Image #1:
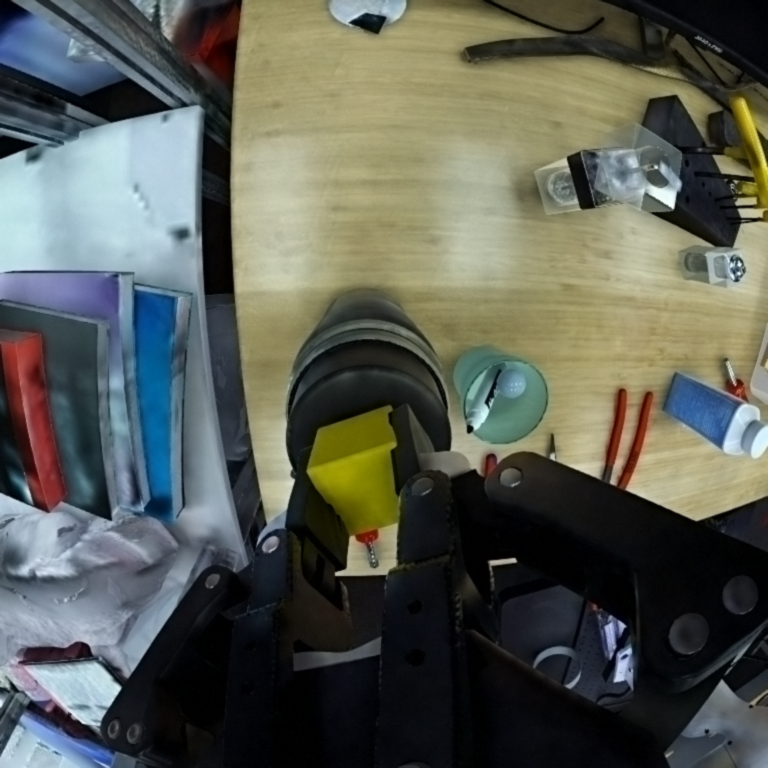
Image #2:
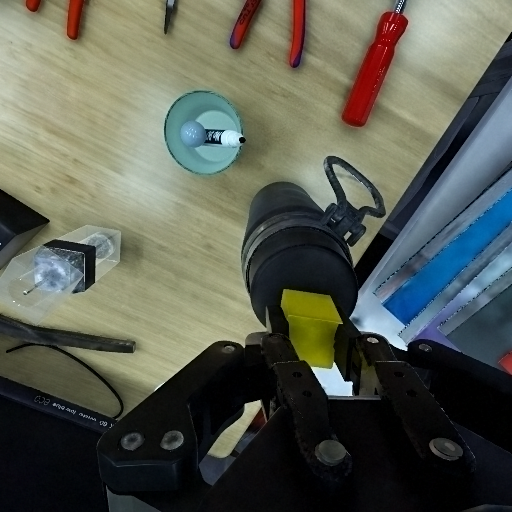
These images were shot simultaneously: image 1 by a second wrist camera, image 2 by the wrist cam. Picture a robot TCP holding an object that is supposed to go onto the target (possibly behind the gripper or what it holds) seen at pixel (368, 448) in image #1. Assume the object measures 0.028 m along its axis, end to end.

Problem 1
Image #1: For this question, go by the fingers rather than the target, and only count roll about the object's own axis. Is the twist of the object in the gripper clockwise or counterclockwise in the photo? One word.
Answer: clockwise
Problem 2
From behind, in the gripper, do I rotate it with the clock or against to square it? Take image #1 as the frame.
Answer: against
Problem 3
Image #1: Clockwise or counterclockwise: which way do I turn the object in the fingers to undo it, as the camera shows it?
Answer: counterclockwise
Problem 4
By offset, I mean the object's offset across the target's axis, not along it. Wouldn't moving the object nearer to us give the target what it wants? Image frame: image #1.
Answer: No
